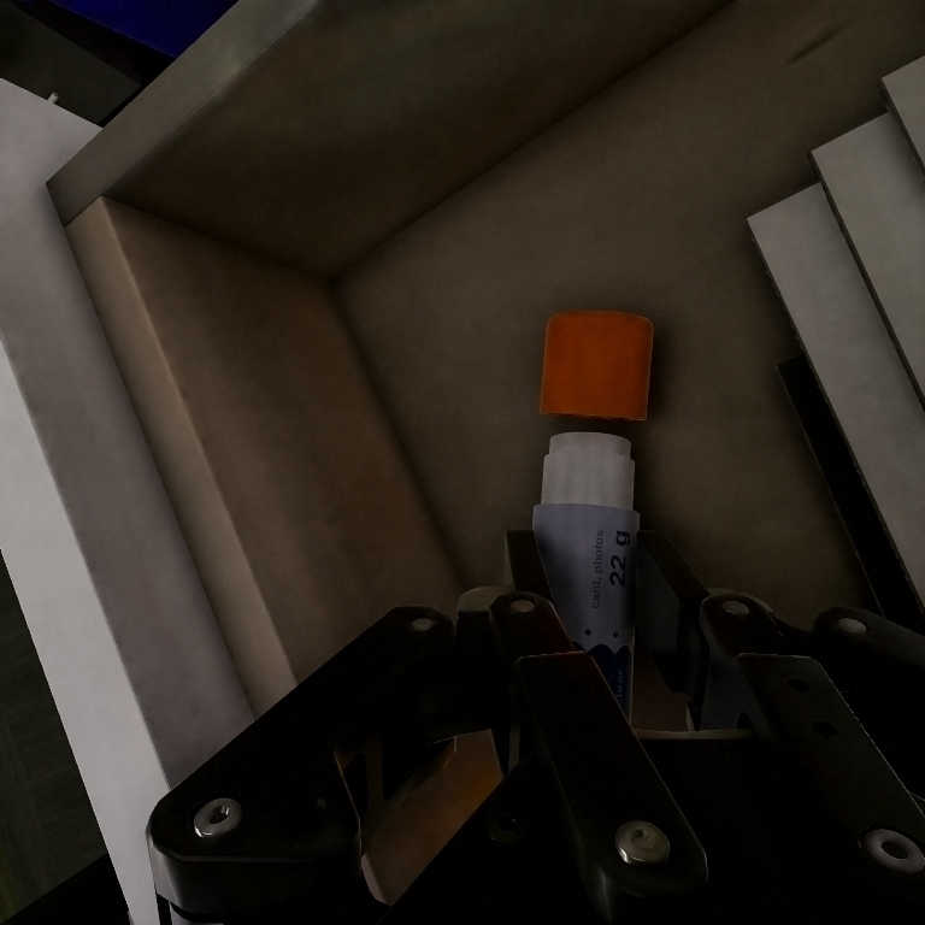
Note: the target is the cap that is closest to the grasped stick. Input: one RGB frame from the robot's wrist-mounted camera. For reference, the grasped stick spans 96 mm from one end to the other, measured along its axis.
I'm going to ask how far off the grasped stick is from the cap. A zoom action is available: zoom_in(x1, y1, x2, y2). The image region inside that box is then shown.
zoom_in(310, 280, 720, 690)
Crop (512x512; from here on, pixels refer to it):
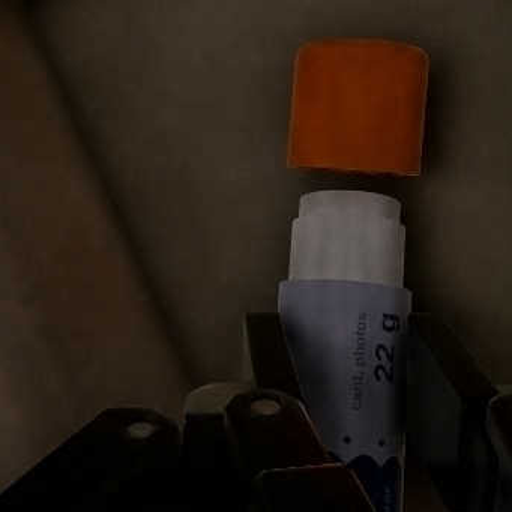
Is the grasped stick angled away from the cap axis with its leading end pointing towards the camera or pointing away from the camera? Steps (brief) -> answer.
If it were straight, the grasped stick would be seen about 91° from end-on
It's seen about 77° from end-on
Its back end leans 91 - 77 = 14° towards the camera, so its leading end points away from the camera
So: away
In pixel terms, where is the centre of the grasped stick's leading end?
(349, 202)
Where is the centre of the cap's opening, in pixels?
(352, 170)
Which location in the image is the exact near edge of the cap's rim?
(352, 169)
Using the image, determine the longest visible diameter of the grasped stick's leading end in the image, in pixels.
100 px
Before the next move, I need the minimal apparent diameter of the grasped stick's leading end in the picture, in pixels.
23 px
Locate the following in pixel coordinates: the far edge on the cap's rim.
(352, 172)
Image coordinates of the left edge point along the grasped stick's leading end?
(300, 199)
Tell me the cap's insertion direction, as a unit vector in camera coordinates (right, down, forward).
[0.07, -1.00, -0.06]
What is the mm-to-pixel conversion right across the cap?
4.9
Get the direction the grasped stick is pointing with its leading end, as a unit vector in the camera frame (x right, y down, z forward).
[0.09, -0.98, 0.19]
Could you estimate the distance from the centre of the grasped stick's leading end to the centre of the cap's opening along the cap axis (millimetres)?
6.6 mm
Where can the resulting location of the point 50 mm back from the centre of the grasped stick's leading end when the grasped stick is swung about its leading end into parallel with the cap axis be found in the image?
(330, 436)
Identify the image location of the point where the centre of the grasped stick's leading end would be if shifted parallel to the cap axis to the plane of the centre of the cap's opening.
(352, 171)
